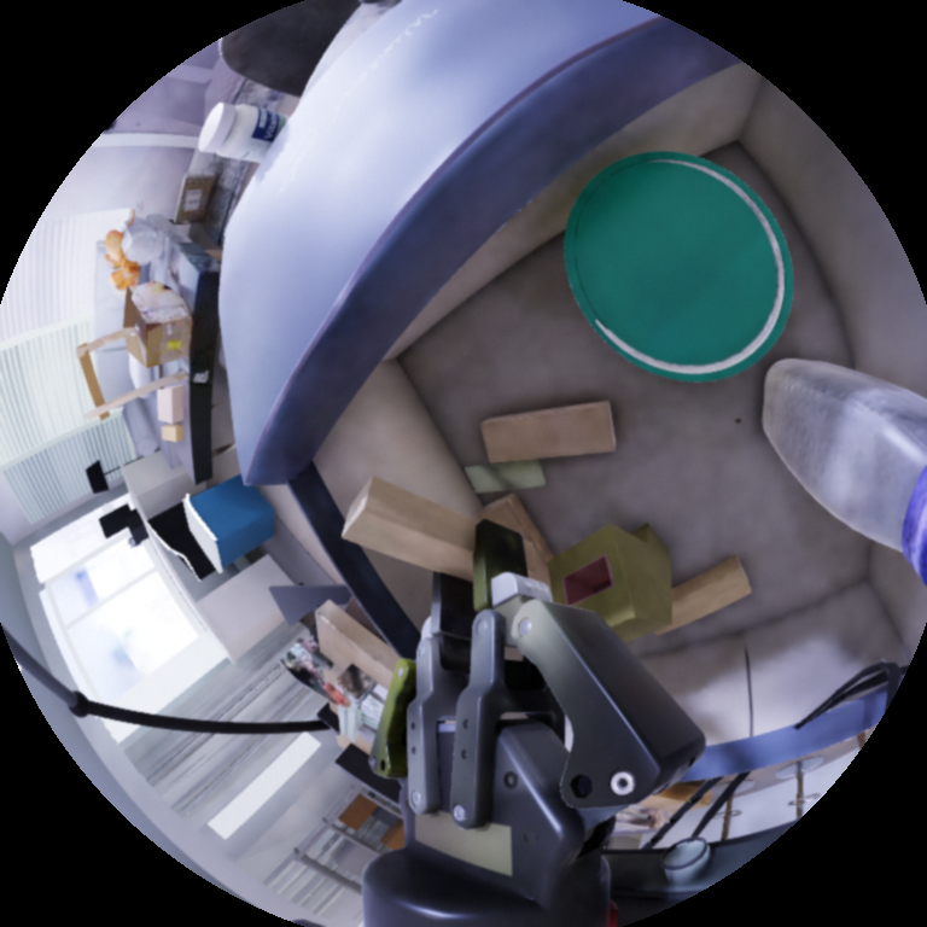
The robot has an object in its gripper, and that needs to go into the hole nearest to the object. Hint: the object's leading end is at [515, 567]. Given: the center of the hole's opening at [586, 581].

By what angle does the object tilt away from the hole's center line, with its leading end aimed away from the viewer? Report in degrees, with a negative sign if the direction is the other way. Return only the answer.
-1

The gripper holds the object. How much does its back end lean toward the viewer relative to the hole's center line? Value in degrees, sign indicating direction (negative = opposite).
-1

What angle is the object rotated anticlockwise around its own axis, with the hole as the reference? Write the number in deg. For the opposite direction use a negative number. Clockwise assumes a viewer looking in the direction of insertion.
-4

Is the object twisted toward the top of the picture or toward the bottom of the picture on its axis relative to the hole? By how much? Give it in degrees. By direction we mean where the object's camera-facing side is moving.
down, 4°

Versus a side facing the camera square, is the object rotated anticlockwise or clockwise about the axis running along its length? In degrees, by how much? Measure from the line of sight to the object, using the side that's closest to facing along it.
anticlockwise, 32°

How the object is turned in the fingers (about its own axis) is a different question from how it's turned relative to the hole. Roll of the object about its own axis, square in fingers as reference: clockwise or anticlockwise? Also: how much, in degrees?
clockwise, 6°

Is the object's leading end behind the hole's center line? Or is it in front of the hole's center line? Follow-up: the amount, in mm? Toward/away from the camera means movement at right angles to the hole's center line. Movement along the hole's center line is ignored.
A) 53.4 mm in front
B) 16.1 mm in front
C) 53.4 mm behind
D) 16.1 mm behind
D

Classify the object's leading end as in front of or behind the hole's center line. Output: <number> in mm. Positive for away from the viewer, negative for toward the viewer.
16.1
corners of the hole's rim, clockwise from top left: [563, 578], [604, 555], [611, 584], [568, 605]
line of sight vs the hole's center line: 39°
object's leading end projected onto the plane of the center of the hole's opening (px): [560, 581]
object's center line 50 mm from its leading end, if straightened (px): [417, 532]
